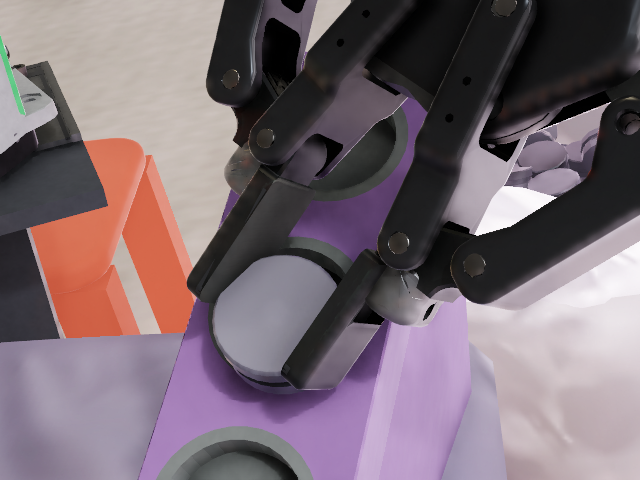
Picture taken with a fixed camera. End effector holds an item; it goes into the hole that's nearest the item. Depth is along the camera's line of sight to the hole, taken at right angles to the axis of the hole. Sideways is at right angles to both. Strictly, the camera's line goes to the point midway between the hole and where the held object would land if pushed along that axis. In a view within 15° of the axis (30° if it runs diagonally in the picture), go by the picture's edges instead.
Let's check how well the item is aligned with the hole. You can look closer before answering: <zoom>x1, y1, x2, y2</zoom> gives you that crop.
<zoom>160, 170, 470, 480</zoom>
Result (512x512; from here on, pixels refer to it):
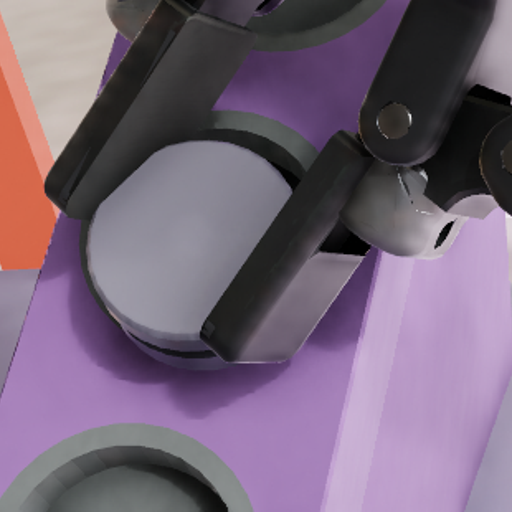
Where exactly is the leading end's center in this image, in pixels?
[211, 275]
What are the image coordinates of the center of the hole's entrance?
[209, 227]
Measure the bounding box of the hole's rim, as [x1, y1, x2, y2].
[101, 128, 320, 332]
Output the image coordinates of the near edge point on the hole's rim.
[254, 320]
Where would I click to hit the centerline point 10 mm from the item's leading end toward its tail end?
[199, 250]
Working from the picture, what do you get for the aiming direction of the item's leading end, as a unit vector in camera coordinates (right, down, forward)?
[0.16, 0.47, 0.87]
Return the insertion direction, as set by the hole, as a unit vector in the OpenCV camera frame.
[0.17, 0.48, 0.86]
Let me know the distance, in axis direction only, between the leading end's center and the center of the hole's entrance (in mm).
2.0
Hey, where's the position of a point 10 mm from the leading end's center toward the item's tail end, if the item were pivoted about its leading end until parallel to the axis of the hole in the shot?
[199, 249]
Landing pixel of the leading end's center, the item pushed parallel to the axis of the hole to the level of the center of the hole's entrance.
[214, 280]
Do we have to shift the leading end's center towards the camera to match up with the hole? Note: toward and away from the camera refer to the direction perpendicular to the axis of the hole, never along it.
No
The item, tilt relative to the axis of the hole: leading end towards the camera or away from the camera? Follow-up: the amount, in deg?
1 degree away
